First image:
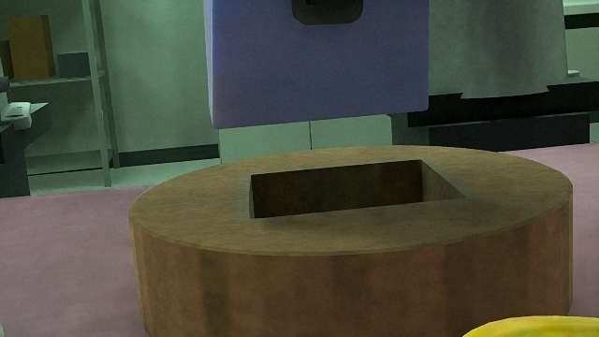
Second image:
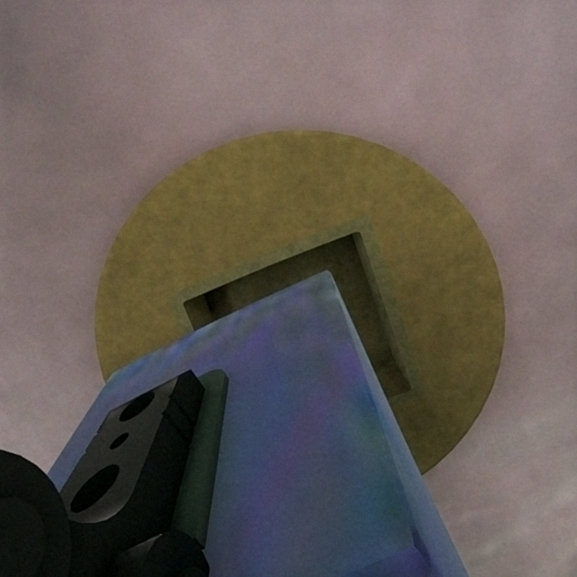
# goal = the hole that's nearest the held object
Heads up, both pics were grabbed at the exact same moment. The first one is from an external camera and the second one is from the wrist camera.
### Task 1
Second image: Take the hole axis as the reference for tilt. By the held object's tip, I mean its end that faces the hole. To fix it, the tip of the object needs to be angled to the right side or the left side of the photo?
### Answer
It needs to be angled to the right side.

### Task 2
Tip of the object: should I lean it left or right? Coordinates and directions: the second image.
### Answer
Right.

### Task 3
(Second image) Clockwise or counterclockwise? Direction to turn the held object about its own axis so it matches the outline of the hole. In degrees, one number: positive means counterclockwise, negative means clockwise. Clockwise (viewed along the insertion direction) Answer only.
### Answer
-4

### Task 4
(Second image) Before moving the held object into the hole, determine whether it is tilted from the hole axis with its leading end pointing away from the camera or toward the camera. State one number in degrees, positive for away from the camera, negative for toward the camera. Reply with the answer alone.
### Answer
-5

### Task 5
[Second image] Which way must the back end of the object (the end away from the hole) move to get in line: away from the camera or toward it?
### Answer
Toward it

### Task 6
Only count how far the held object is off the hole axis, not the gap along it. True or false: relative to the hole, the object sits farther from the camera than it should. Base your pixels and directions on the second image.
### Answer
True

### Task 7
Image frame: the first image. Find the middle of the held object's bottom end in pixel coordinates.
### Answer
(307, 99)

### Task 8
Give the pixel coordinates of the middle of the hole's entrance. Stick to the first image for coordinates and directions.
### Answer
(346, 185)

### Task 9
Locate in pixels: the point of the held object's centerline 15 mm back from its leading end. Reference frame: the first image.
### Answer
(305, 58)

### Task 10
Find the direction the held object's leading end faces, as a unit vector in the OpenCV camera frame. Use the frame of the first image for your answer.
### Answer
[0.05, 0.95, 0.30]

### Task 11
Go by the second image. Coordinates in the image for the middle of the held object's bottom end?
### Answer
(265, 411)

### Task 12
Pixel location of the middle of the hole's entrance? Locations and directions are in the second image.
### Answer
(298, 348)

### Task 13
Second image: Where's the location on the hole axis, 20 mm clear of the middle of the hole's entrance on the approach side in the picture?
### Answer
(299, 372)

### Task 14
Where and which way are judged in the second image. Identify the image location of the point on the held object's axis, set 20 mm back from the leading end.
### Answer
(264, 460)

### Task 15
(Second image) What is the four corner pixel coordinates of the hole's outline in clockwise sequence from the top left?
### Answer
(175, 299), (359, 230), (414, 394), (246, 449)

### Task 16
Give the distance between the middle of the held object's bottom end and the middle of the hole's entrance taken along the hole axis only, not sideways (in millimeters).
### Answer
34

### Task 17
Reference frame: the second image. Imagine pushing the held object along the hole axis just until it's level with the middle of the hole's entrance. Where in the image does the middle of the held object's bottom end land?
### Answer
(271, 363)

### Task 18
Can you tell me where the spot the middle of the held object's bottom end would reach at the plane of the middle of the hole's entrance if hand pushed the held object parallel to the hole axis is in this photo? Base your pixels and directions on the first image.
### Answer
(313, 189)
